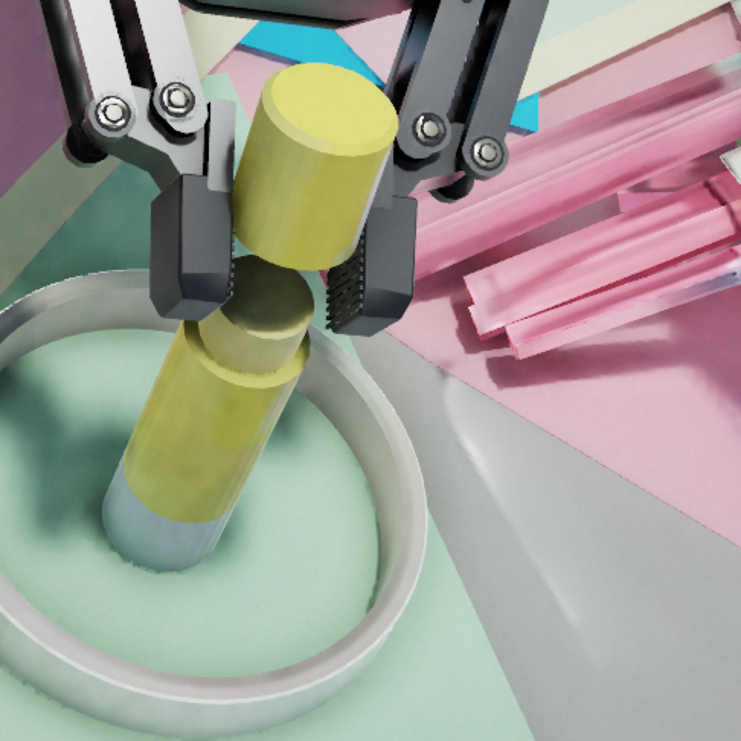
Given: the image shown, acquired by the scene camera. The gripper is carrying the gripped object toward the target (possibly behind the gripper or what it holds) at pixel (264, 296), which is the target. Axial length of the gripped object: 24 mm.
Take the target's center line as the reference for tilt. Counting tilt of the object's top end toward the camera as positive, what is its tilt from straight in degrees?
-8°

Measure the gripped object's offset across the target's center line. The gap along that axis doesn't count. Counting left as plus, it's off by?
0.8 mm

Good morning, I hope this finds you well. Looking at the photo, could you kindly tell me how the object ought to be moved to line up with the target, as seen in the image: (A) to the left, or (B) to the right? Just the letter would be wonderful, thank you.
B

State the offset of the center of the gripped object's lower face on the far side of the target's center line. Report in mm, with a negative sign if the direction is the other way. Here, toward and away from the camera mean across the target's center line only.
+2.1

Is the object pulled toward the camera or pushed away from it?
pushed

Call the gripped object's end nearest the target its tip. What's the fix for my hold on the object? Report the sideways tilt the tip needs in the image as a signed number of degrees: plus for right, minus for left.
-5°
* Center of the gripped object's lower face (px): [292, 223]
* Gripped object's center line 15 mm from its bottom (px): [317, 149]
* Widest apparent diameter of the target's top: 105 px
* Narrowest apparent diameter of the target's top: 79 px
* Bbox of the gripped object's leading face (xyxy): [226, 177, 358, 270]
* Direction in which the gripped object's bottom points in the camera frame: [-0.25, 0.75, 0.62]
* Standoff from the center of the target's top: 15.7 mm
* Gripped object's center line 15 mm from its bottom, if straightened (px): [320, 161]
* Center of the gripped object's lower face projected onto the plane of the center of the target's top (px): [263, 285]
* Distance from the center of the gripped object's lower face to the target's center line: 2.2 mm
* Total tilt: 10 deg
